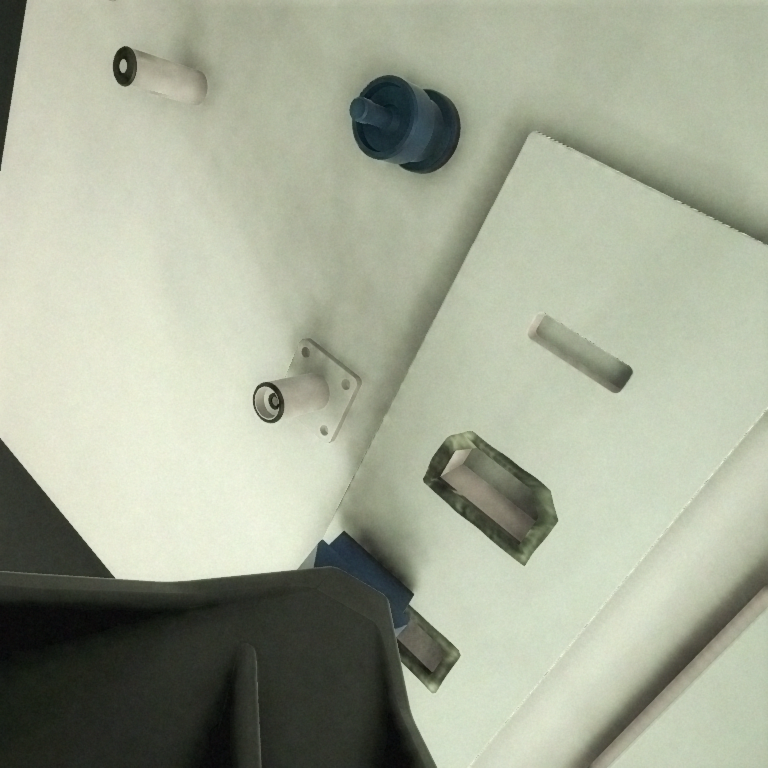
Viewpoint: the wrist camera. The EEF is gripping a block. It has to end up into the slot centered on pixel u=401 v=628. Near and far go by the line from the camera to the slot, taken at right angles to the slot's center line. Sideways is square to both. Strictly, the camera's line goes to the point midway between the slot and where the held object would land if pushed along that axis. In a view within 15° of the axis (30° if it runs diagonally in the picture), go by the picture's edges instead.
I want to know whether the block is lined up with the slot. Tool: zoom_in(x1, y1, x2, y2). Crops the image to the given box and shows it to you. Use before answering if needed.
zoom_in(180, 380, 540, 740)
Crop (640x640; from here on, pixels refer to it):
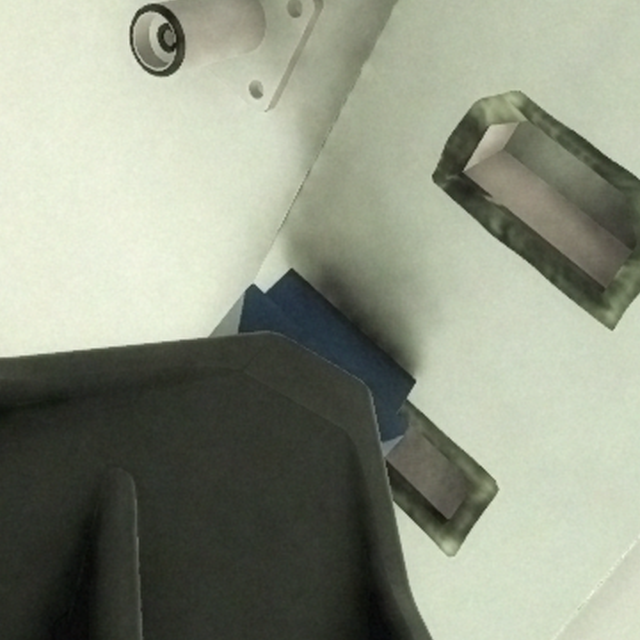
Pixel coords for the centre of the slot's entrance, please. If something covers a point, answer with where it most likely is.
(393, 442)
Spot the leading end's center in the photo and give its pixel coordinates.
(337, 343)
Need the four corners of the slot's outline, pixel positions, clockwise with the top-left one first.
(344, 360), (475, 484), (444, 527), (318, 403)
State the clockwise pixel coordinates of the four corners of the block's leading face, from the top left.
(291, 267), (417, 381), (382, 419), (259, 306)
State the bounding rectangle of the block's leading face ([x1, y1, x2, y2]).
[259, 267, 417, 419]
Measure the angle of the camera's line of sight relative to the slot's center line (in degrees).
43.4
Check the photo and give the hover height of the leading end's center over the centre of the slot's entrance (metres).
0.0032
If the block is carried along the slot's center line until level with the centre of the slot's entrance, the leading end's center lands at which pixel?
(353, 331)
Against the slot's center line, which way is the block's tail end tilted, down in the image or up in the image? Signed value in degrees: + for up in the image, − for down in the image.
-9.2
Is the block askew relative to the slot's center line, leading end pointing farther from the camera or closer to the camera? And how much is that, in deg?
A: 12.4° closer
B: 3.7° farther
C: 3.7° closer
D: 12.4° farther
D
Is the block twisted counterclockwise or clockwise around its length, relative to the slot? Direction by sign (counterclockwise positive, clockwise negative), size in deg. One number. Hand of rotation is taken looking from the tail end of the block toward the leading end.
-7.2
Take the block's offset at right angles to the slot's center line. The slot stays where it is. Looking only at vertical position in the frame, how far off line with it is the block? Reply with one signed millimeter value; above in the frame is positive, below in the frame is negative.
+12.1 mm
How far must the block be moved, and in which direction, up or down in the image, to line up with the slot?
12.1 mm down
